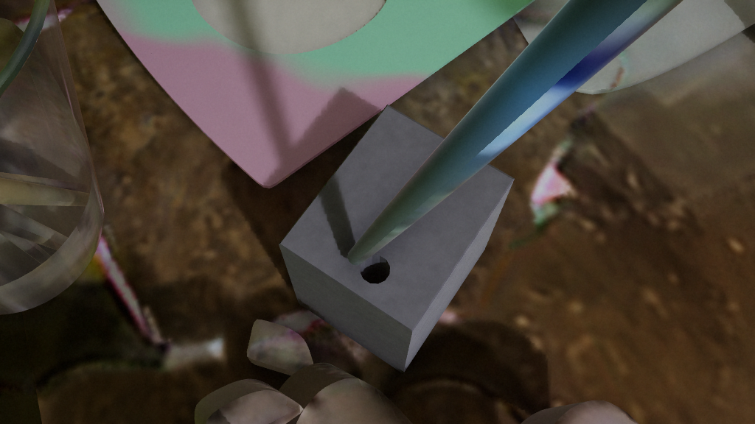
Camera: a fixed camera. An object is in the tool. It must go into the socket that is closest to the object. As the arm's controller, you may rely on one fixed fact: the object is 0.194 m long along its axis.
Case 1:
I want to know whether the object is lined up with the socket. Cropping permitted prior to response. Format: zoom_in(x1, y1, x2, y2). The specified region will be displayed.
zoom_in(280, 180, 420, 320)
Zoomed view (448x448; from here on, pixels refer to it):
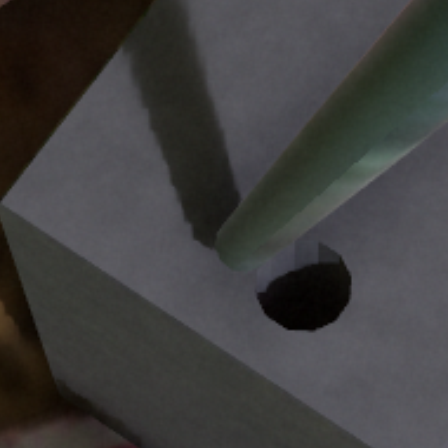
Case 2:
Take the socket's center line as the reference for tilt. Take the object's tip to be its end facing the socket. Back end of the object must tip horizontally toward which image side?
Left
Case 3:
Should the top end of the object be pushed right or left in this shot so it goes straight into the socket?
Left.
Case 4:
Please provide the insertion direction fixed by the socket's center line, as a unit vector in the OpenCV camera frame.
[-0.01, 0.39, 0.92]
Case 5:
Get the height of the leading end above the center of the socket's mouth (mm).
3.4
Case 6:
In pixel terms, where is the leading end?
(241, 245)
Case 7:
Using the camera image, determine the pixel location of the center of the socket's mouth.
(303, 285)
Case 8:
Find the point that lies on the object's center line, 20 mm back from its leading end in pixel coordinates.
(338, 154)
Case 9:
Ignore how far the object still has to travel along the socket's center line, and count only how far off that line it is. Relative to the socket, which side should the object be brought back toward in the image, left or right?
Right
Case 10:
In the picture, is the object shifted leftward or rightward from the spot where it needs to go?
It's shifted leftward.
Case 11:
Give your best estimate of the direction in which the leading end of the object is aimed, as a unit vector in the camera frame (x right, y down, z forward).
[-0.29, 0.30, 0.91]
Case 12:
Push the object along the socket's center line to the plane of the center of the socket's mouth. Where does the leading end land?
(242, 262)
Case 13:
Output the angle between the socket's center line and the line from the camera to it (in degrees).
18
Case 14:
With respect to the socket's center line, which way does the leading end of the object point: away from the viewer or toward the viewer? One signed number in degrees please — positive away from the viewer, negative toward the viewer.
5
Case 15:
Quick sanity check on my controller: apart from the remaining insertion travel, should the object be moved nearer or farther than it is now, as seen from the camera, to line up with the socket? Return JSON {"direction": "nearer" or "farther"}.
{"direction": "nearer"}
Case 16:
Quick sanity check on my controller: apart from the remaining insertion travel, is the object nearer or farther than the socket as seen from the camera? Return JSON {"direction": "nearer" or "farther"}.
{"direction": "farther"}
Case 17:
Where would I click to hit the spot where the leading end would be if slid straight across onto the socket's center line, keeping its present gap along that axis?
(303, 268)
